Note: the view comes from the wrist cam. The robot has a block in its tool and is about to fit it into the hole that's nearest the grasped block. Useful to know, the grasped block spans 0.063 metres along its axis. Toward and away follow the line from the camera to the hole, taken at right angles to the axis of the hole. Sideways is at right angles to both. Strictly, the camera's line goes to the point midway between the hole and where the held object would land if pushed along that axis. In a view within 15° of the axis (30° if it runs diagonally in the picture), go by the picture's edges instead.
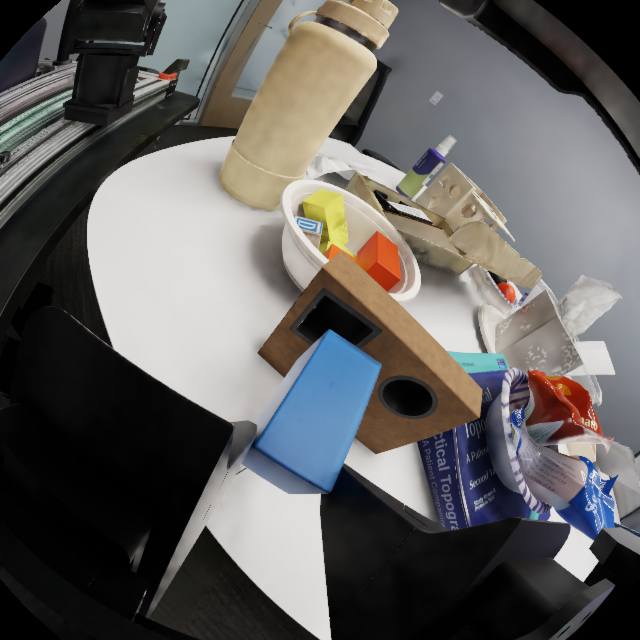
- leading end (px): (337, 361)
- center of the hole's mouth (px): (331, 329)
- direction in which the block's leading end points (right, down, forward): [0.40, -0.57, 0.72]
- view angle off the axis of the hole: 44°
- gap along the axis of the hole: 20.1 mm
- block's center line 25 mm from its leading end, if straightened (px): (312, 397)
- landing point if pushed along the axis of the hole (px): (352, 337)
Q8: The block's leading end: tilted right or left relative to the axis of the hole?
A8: left
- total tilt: 4°
